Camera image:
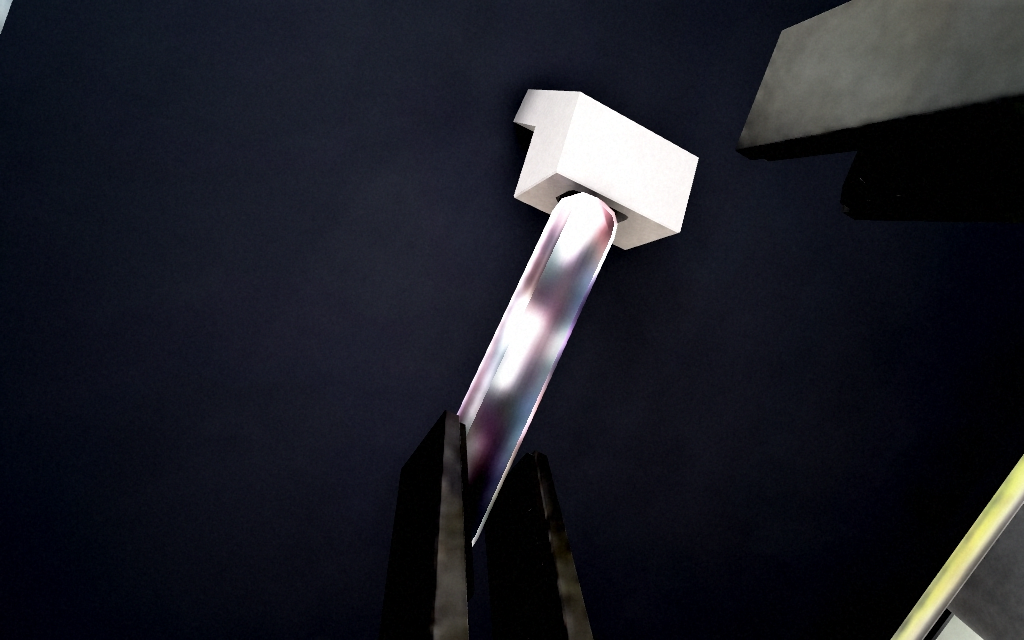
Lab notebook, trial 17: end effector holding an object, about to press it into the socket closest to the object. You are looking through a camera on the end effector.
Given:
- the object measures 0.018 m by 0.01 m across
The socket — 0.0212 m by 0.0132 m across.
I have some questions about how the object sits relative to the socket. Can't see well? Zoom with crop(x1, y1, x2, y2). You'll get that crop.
crop(370, 40, 710, 380)
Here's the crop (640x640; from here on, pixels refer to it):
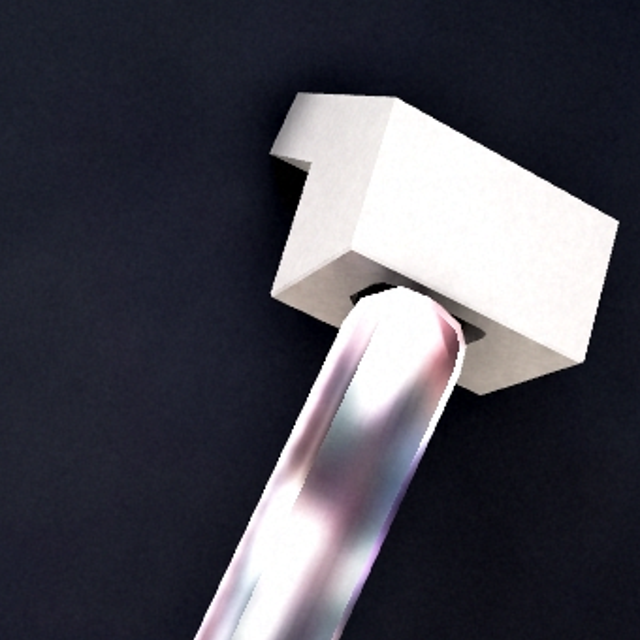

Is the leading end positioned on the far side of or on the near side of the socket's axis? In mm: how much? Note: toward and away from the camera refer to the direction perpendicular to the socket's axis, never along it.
near side, 13.4 mm

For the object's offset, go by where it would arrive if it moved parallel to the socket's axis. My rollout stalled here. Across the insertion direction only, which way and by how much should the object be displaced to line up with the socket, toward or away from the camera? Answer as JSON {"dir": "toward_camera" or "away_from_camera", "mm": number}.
{"dir": "away_from_camera", "mm": 13.4}

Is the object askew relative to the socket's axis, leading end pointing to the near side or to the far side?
near side

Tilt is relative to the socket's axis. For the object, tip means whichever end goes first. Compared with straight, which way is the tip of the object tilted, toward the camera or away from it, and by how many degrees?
Toward the camera, 4°

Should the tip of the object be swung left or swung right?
It should be swung left.

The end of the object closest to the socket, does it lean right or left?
It leans right.

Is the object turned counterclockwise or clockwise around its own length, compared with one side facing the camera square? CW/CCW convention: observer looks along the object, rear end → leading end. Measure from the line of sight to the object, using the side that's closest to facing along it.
clockwise

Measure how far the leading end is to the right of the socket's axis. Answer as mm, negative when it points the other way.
0.3

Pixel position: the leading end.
(423, 302)

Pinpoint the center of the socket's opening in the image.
(416, 317)

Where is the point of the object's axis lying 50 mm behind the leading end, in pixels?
(283, 603)

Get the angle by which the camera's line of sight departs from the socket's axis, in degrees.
67 deg

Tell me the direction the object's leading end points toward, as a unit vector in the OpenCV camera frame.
[0.42, -0.90, 0.14]

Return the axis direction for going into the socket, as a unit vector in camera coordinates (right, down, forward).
[0.28, -0.93, 0.22]

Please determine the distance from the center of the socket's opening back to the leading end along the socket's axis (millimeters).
3.1 mm

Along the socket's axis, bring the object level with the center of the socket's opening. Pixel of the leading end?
(428, 283)

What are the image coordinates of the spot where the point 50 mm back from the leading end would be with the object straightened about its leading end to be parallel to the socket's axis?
(333, 618)
